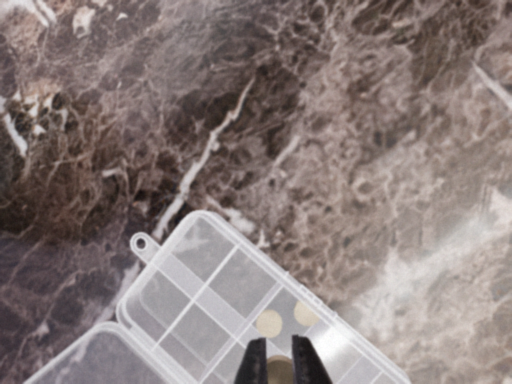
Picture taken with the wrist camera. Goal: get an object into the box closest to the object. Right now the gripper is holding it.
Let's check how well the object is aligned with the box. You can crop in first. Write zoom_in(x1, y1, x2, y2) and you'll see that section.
zoom_in(190, 224, 350, 384)
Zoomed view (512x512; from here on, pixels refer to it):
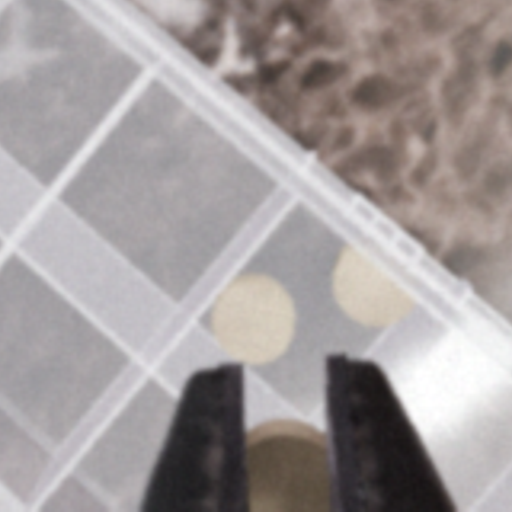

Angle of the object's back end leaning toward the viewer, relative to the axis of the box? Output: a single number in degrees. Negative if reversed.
-1
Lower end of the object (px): (285, 467)
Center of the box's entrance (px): (297, 350)
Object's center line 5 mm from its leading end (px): (286, 499)
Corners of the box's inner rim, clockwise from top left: (298, 199), (449, 329), (297, 501), (153, 370)
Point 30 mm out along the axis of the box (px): (276, 496)
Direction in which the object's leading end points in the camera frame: [0.05, -0.04, 1.00]
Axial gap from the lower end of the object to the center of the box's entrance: 25.2 mm
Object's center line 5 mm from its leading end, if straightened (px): (280, 497)
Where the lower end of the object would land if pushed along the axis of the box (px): (301, 350)
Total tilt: 7 degrees
